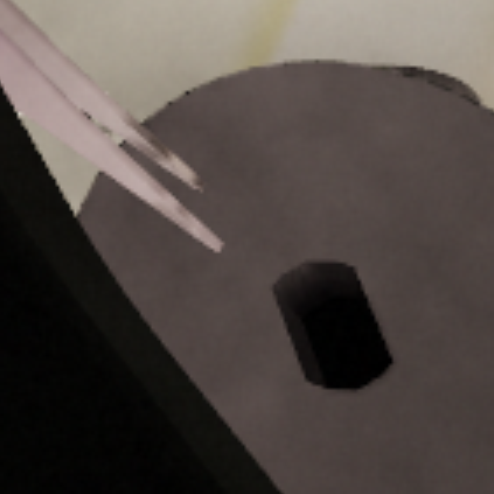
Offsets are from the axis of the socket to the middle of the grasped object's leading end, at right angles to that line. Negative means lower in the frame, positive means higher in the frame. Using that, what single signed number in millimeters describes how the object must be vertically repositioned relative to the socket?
-6.0 mm

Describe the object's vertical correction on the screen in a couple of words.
Move it down

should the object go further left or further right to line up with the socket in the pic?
further right

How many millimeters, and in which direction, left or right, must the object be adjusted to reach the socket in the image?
5.5 mm, right

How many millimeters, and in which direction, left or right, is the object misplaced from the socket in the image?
5.5 mm, left

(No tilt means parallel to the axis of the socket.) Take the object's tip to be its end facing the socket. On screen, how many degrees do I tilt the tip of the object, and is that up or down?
12.5°, up

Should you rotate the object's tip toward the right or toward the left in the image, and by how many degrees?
Toward the left, 14.7°
